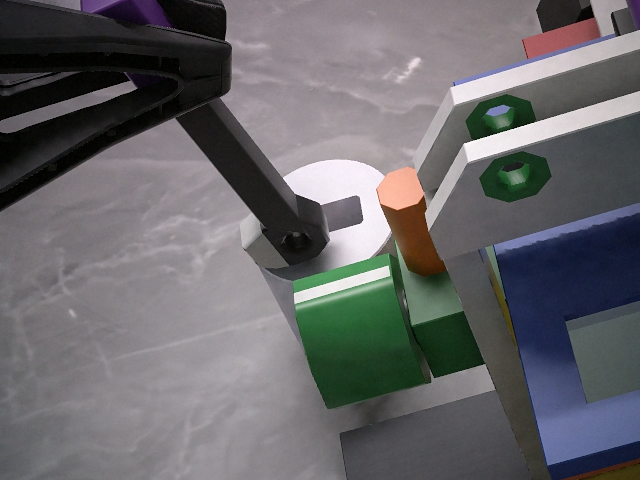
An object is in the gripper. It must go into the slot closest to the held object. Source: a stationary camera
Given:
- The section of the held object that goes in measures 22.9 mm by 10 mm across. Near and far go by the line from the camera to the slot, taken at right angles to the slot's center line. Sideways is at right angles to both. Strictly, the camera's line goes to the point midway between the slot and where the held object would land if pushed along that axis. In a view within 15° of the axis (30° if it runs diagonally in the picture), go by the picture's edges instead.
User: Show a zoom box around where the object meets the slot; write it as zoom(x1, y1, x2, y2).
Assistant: zoom(120, 40, 480, 400)
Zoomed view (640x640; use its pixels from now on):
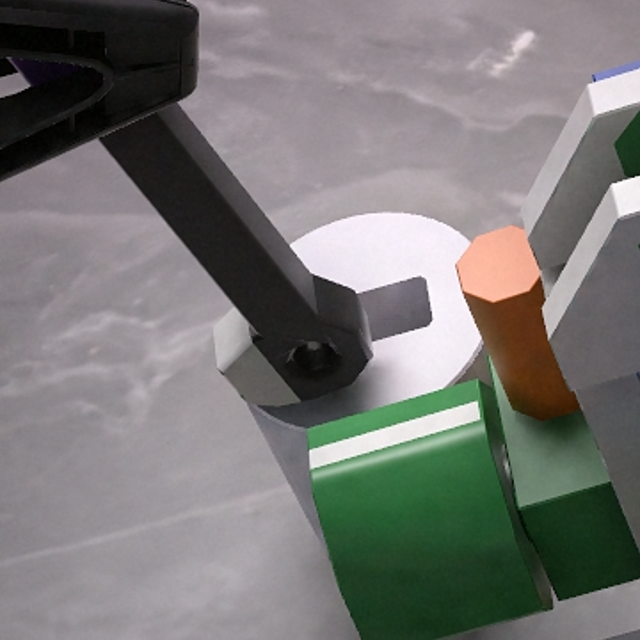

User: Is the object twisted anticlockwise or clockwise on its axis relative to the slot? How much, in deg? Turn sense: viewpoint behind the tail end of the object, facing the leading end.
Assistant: 0°

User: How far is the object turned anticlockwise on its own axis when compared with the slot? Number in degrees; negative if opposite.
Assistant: 0
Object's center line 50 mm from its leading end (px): (174, 189)
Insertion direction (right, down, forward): [0.28, 0.59, 0.76]

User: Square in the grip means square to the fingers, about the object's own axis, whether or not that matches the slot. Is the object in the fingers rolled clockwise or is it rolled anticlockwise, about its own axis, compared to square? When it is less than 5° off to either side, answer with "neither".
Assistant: neither

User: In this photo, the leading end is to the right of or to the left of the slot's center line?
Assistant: Left

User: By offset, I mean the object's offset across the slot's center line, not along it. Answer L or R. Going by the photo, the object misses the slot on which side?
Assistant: L
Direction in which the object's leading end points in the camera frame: [0.43, 0.54, 0.72]
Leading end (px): (323, 373)

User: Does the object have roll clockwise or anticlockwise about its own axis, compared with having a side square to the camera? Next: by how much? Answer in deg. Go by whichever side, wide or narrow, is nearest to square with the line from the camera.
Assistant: Clockwise, 23°
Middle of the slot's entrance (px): (358, 319)
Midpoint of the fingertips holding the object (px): (172, 11)
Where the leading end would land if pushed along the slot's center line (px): (326, 380)
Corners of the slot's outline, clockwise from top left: (285, 313), (425, 274), (433, 324), (291, 364)

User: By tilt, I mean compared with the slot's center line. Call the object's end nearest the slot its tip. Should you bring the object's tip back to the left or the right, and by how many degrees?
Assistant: The left, 9°

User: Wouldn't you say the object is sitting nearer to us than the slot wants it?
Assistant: Yes

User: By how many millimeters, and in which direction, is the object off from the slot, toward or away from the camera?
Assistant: 8.6 mm toward the camera
